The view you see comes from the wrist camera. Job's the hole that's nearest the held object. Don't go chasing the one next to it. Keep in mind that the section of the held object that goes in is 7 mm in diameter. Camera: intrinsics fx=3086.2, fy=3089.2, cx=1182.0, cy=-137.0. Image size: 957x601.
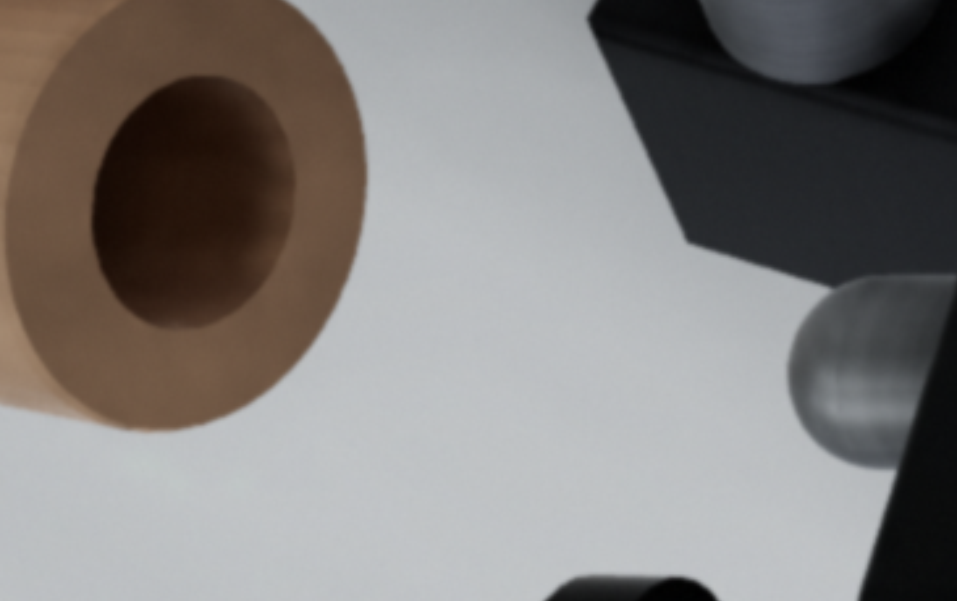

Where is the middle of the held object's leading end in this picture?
x=803, y=371

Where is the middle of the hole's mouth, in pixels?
x=197, y=202

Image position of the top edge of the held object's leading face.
x=808, y=292

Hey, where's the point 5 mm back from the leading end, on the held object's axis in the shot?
x=919, y=372

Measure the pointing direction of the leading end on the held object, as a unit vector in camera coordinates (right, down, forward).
[-0.89, 0.06, 0.45]

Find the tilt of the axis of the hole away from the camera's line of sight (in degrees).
41°

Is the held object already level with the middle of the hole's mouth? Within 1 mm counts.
No

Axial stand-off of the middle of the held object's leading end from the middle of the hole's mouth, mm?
33.9 mm

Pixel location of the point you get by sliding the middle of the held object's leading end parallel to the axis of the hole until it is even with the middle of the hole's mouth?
x=180, y=272

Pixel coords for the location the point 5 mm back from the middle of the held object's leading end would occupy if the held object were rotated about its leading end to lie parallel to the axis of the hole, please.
x=912, y=388

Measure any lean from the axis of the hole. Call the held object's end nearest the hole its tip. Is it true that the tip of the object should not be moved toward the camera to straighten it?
Yes

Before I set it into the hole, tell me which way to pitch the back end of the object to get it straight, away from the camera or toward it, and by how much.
Toward the camera by 4°

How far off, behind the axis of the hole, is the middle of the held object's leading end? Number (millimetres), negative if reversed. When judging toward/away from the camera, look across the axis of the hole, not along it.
-0.1

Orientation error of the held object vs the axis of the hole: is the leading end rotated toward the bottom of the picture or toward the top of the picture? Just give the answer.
Down
